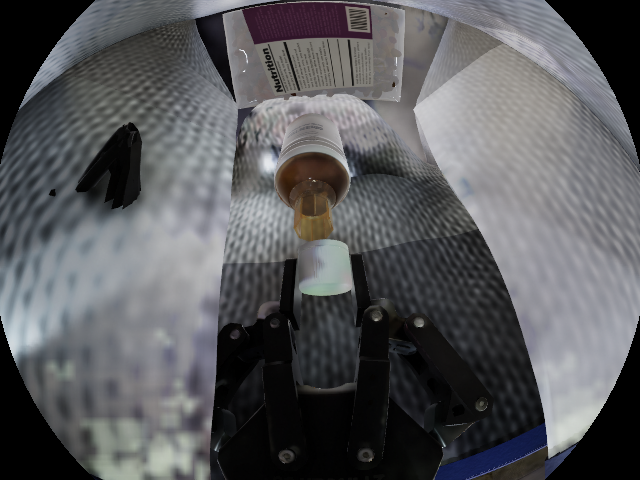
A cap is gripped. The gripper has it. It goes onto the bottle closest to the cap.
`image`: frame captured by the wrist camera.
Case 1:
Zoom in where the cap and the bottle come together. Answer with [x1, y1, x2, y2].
[260, 200, 370, 310]
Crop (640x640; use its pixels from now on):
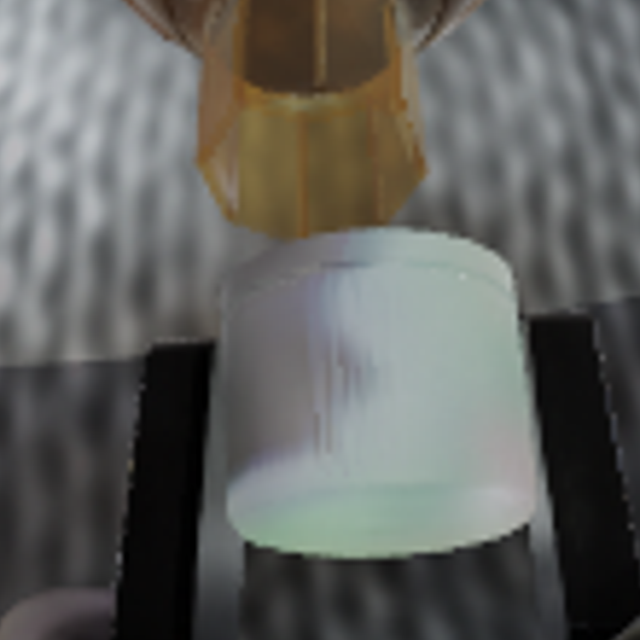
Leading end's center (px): [366, 292]
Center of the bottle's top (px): [311, 167]
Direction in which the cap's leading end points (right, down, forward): [-0.03, -0.90, 0.43]
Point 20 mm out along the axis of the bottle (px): [313, 307]
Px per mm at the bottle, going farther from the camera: 6.5
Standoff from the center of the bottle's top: 16.9 mm
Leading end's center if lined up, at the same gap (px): [312, 283]
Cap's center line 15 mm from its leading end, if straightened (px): [372, 411]
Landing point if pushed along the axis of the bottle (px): [360, 176]

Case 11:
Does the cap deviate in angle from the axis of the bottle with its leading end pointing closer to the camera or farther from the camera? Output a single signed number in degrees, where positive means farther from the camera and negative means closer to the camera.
-18

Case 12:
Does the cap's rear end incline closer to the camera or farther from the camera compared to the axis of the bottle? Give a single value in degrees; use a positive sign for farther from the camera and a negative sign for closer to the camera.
18
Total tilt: 18°
